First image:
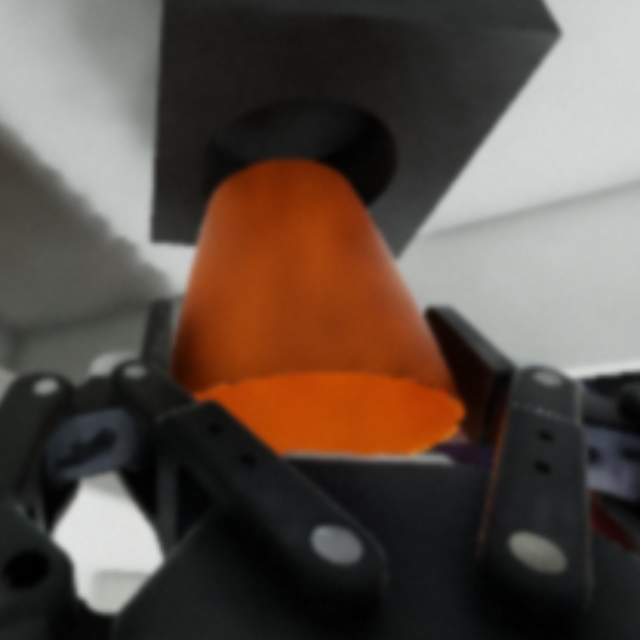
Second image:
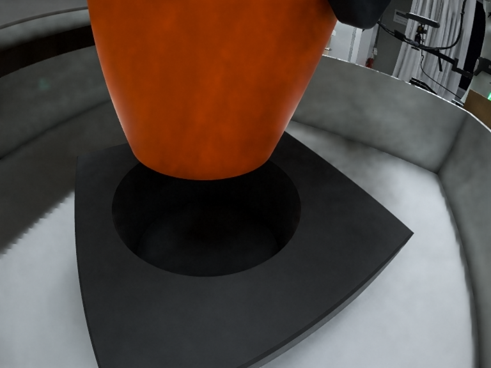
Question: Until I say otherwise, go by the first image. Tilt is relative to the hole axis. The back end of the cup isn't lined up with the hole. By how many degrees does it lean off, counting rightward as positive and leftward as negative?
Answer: +2°
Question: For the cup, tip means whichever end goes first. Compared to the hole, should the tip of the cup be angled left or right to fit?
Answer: Right.
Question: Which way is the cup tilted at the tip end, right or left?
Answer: Left
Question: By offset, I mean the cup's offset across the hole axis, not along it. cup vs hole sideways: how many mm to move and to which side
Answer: 6.6 mm, right
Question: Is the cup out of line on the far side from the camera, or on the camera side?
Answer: On the camera side, 3.8 mm.
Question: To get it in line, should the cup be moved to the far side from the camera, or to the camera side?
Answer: To the far side from the camera, 3.8 mm.
